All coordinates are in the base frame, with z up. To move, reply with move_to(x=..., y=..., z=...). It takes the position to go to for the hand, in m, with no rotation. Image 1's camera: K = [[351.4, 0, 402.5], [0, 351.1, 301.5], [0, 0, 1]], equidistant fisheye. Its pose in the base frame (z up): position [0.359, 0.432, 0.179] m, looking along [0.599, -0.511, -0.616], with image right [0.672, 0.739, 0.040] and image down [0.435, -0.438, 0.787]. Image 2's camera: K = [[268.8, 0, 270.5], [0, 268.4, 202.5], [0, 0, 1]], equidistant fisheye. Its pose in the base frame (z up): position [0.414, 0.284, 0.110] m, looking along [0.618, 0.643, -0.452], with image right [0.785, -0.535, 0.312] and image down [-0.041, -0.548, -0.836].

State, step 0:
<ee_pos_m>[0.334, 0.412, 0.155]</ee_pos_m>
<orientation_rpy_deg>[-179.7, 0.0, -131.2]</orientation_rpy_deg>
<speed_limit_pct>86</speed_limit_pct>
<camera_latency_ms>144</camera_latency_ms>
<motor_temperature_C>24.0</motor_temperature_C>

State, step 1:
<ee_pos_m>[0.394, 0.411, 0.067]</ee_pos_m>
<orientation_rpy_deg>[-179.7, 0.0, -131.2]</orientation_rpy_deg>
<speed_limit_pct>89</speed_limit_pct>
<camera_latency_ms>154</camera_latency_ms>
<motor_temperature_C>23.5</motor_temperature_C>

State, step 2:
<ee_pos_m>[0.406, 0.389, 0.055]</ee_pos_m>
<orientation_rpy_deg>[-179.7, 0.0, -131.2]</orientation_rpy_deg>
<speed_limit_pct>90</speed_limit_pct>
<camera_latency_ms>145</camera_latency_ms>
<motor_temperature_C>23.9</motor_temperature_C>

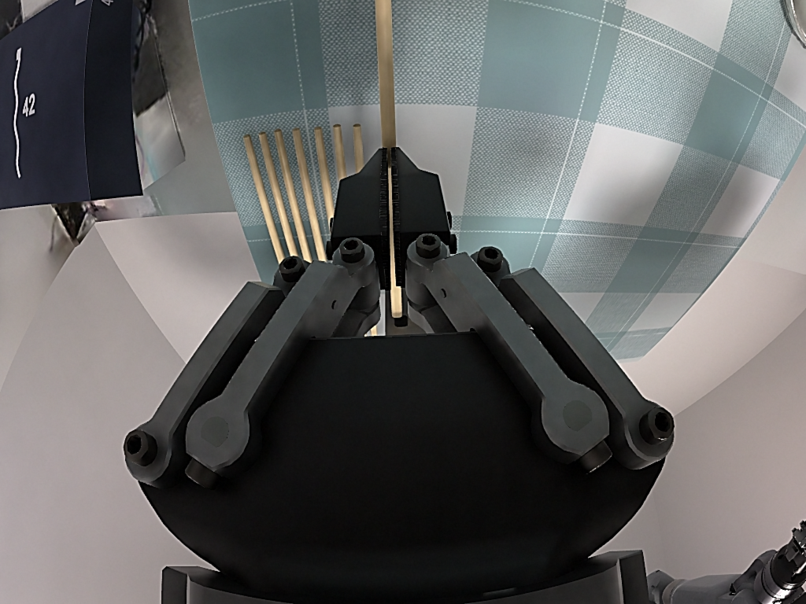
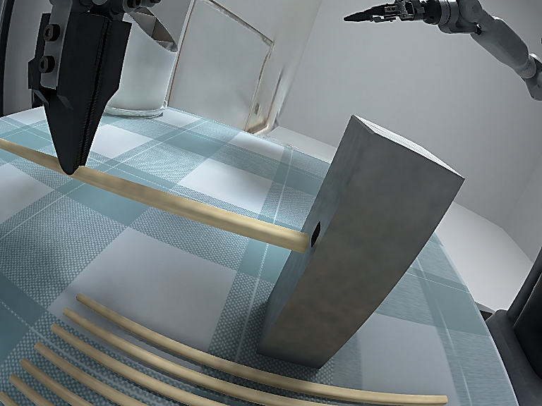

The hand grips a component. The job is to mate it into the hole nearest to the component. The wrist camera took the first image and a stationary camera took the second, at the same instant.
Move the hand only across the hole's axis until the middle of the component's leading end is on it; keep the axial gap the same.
move_to(x=0.407, y=0.391, z=0.058)
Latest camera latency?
145 ms
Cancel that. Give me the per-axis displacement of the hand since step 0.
[0.072, -0.023, -0.100]
